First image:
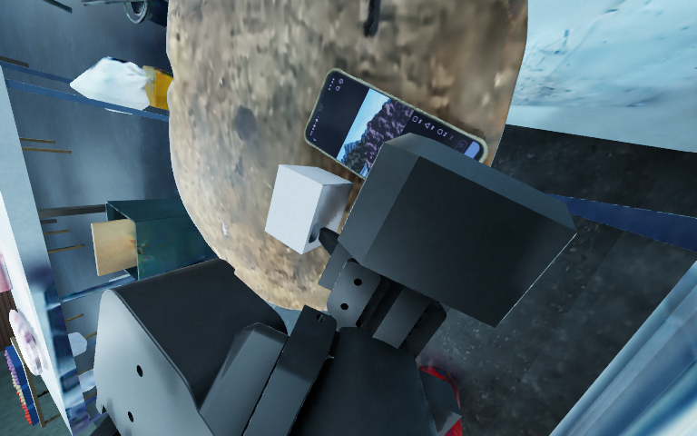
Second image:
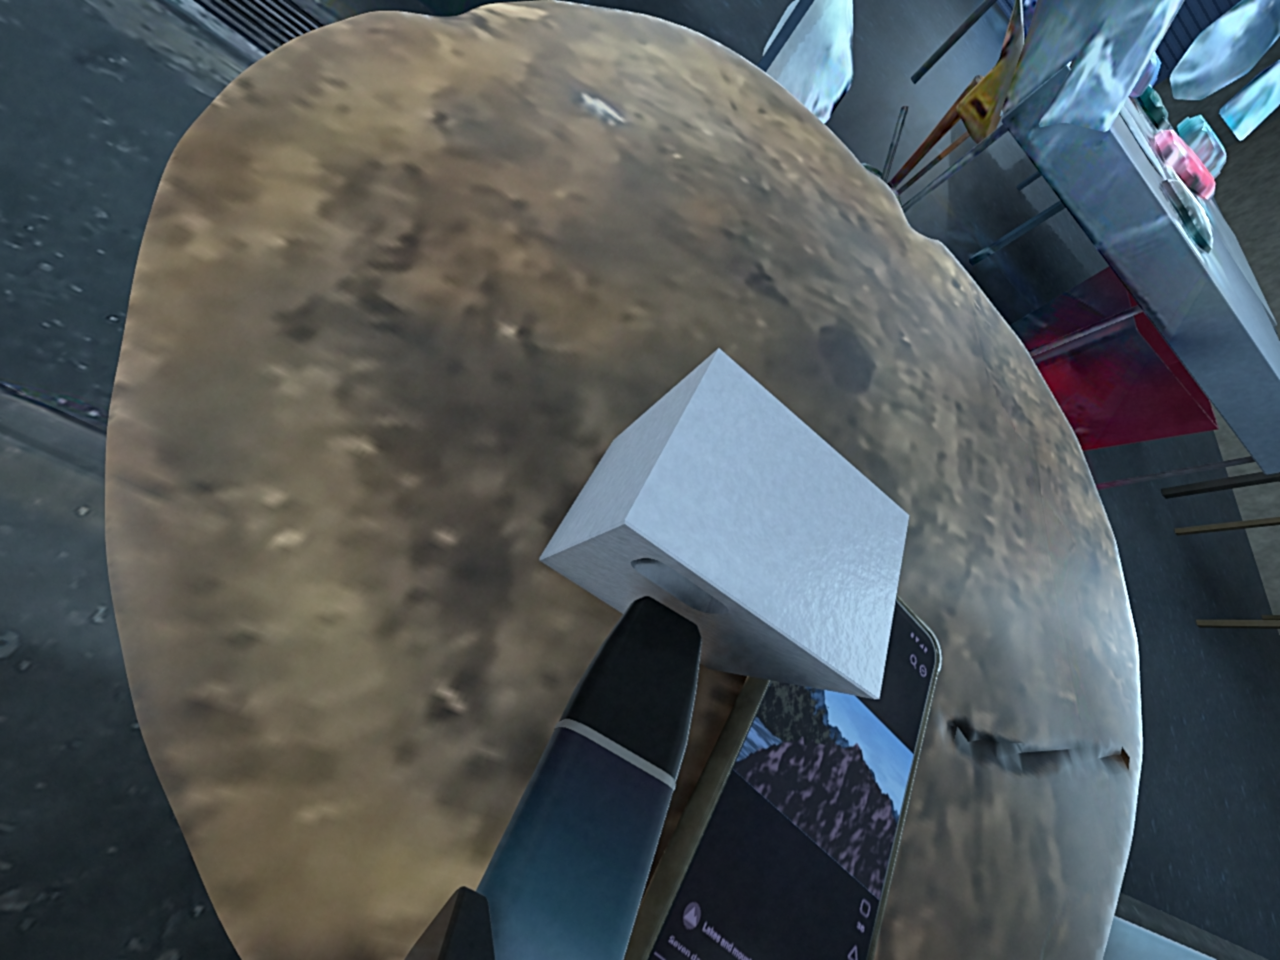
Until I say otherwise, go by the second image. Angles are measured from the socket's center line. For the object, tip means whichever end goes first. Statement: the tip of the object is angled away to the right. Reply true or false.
false

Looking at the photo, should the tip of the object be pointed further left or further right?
It should be pointed further right.

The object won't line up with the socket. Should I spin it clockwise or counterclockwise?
Spin it 12.0° clockwise.

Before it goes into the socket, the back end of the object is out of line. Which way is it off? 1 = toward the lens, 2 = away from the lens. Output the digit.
1

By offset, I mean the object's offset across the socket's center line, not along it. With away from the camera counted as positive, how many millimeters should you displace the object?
-2 mm
